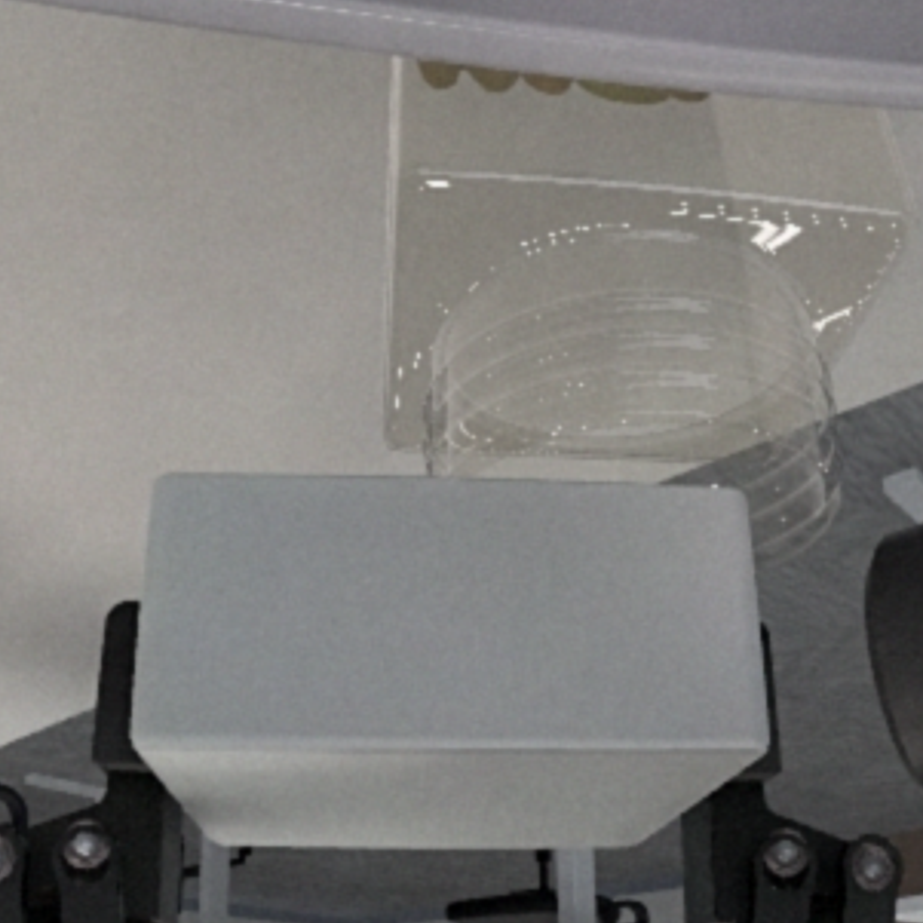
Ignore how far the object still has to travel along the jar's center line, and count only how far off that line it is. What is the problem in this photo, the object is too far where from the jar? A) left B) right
A
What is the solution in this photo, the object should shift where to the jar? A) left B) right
B
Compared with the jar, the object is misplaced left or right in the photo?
Left
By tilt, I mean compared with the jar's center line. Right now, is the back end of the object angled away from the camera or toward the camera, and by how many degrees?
Away from the camera, 2 degrees
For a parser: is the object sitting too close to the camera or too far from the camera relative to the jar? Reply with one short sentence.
It is too far from the camera.
